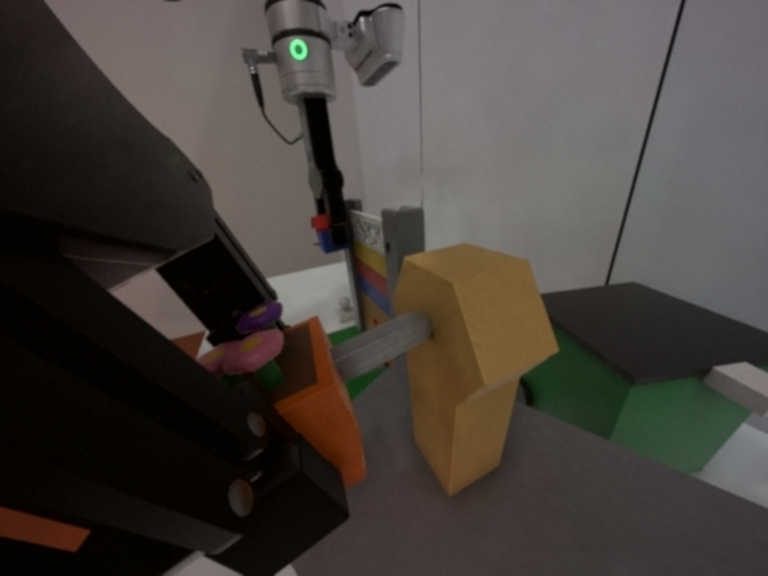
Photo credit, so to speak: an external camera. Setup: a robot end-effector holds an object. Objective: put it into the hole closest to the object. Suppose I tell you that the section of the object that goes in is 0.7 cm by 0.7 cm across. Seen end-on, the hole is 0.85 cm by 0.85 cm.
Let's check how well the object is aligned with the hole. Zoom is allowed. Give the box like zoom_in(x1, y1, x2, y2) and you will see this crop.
zoom_in(330, 230, 510, 410)
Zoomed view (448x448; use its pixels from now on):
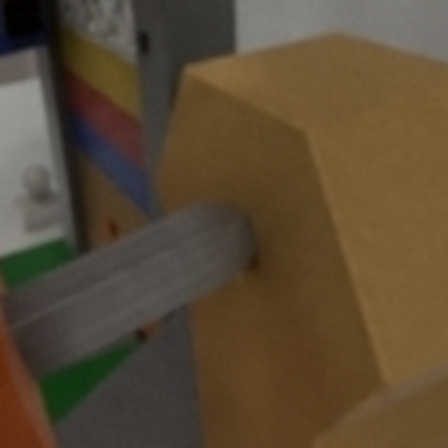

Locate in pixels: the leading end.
(247, 224)

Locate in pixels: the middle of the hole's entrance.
(240, 256)

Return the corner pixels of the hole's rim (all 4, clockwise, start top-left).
(221, 212), (259, 243), (260, 302), (223, 267)

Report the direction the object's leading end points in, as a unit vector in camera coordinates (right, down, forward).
[0.90, -0.39, 0.21]

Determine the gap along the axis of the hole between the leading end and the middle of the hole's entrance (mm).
1.7

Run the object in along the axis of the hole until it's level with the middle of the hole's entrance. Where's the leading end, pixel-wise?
(260, 219)

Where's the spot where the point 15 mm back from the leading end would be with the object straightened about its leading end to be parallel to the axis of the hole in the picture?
(125, 264)

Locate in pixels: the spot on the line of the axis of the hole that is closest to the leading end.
(228, 260)

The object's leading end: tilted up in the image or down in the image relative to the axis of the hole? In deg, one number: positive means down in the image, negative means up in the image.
-7

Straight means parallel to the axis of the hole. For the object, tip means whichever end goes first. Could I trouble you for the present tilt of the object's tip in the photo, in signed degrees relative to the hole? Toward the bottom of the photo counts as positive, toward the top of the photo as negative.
-7°

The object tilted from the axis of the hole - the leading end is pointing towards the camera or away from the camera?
towards

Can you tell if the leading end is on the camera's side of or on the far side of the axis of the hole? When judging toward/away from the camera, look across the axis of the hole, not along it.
camera's side

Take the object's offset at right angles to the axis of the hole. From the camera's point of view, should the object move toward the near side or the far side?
Toward the far side.
